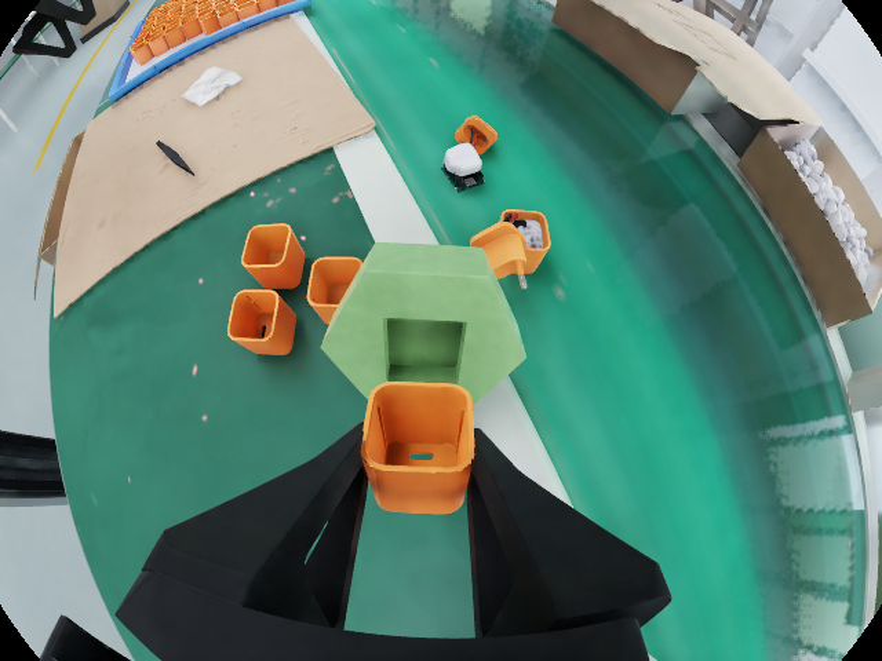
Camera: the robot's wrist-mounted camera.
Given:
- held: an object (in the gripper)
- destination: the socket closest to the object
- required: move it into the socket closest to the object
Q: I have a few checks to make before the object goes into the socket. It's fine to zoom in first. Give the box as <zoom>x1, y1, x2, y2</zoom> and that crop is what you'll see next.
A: <zoom>280, 270, 590, 580</zoom>
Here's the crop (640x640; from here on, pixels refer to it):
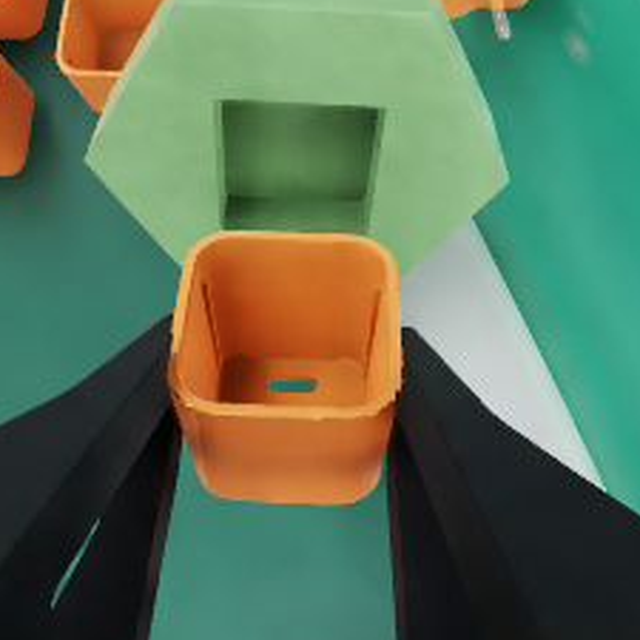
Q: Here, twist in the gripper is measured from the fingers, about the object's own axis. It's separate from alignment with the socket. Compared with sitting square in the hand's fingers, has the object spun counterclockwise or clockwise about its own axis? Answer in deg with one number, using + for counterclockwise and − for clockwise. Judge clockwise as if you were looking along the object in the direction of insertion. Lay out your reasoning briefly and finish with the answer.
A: Across its leading end, its midline runs from (218, 294) to (369, 300)
Square in the fingers, that would run from (218, 293) to (369, 301)
So it's rolled about 2° counterclockwise
=> +2
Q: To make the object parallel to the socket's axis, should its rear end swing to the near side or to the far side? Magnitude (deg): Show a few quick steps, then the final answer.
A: Leading end at (293, 297)
30 mm back along its center line: (284, 456)
If it were straight, that would be at (287, 453)
The difference has a component of 2.3 px to the far side
At about 2.89 px/mm, that's 2.3 / 2.89 = 0.8 mm
Its rear end leans asin(0.8 / 30) = 2° that way, so its leading end points to the near side
=> 2° to the near side
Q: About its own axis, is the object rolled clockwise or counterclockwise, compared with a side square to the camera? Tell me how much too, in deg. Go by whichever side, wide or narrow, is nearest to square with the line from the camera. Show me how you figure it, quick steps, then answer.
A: Across its leading end, its midline runs from (218, 294) to (369, 300)
Square to the camera, that would run from (218, 292) to (368, 302)
So it's rolled about 3° counterclockwise
=> 3° counterclockwise
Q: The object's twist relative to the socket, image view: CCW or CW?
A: CCW
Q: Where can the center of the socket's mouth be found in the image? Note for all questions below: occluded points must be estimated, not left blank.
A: (296, 174)
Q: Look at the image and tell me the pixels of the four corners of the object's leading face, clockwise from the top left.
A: (209, 226), (376, 232), (362, 354), (226, 348)
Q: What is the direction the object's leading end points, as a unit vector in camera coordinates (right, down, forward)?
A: [0.01, -0.64, 0.77]
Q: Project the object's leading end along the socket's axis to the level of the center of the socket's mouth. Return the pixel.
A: (299, 167)
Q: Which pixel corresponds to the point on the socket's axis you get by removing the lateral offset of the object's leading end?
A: (290, 304)
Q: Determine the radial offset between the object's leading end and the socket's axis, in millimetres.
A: 1.9
